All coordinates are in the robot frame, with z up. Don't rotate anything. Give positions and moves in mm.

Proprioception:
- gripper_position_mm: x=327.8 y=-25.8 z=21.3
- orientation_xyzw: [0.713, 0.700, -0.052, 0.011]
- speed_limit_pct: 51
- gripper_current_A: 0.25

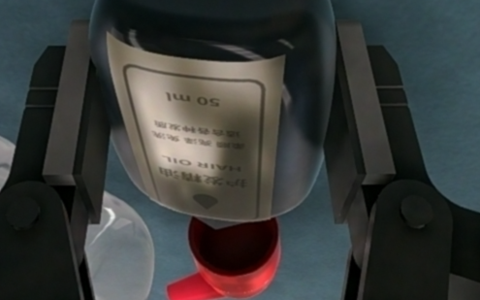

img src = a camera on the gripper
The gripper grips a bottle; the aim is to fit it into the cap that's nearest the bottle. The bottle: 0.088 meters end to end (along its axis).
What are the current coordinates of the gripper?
x=327.8 y=-25.8 z=21.3
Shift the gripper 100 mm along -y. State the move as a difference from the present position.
x=0.0 y=-100.0 z=0.0
